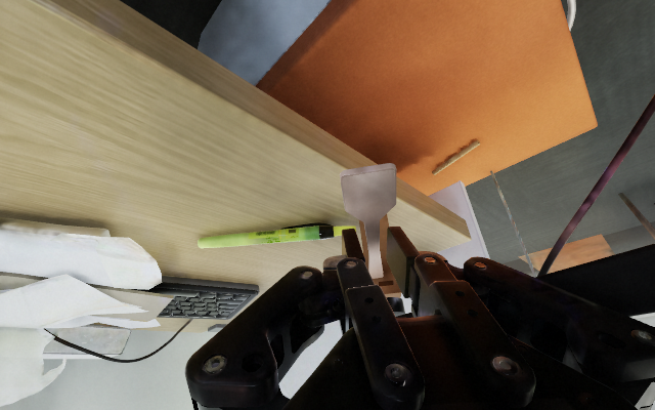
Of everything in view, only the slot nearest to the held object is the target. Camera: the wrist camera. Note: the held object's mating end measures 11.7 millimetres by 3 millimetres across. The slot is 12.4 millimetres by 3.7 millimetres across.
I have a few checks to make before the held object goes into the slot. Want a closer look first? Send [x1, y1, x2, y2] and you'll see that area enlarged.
[330, 220, 440, 330]
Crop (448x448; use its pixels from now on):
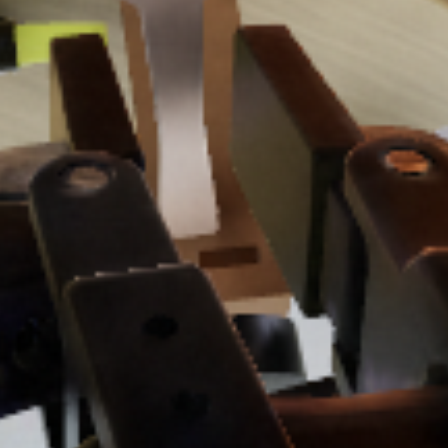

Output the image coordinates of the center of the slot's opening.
(228, 257)

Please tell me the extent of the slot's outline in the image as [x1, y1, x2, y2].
[196, 245, 261, 269]

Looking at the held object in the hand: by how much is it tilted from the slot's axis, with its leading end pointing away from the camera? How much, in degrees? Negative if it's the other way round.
0

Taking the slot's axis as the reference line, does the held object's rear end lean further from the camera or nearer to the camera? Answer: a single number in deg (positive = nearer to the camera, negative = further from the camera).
0

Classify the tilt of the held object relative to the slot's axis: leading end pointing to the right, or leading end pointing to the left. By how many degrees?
0°

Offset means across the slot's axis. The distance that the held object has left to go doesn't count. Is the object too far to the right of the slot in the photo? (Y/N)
N

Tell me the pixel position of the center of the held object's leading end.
(189, 229)

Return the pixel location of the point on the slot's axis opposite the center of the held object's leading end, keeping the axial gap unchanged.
(228, 256)

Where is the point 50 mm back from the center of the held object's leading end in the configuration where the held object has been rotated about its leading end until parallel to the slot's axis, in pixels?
(182, 141)

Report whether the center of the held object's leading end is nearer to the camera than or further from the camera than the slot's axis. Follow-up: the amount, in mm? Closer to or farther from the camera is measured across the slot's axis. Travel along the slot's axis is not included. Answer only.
Further, 5 mm

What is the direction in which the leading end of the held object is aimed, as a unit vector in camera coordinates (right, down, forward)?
[0.16, 0.48, 0.86]

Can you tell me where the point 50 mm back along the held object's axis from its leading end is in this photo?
(181, 143)

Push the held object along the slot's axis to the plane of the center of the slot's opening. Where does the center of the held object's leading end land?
(189, 231)

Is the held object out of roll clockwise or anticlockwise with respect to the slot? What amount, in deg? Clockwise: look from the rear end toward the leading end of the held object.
0°

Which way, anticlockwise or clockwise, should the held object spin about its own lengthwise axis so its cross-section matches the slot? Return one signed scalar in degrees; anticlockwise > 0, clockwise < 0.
0
